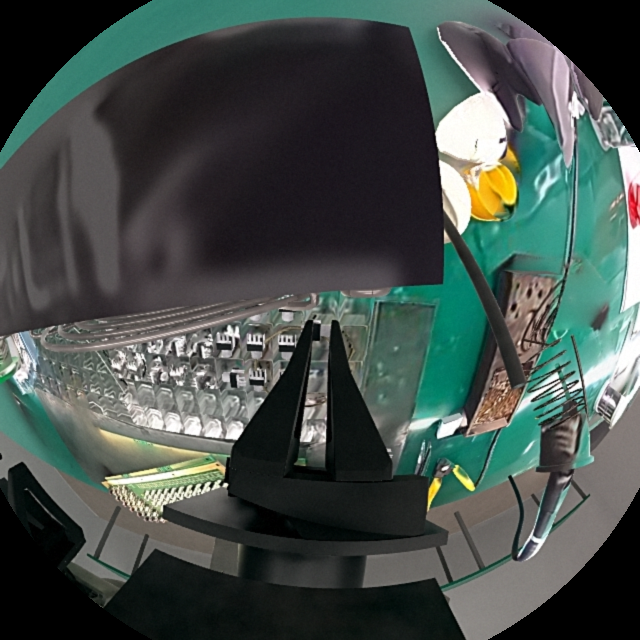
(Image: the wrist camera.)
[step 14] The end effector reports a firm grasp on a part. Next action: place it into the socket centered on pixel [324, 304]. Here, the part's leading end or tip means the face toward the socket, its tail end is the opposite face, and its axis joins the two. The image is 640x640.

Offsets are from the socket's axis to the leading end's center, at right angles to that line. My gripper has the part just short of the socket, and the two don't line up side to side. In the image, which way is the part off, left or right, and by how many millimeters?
Left, 7.2 mm

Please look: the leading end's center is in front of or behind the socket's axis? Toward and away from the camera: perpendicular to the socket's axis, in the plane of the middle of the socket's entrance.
behind

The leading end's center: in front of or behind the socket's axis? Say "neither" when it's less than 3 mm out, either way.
behind
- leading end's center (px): (316, 328)
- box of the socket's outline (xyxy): [306, 282, 341, 323]
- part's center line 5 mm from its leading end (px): (316, 330)
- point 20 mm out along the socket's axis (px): (327, 314)
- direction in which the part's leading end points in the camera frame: [0.02, -0.17, 0.98]
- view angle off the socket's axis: 16 degrees
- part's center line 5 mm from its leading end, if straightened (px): (316, 331)
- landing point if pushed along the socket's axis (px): (316, 326)
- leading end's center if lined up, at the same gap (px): (324, 305)
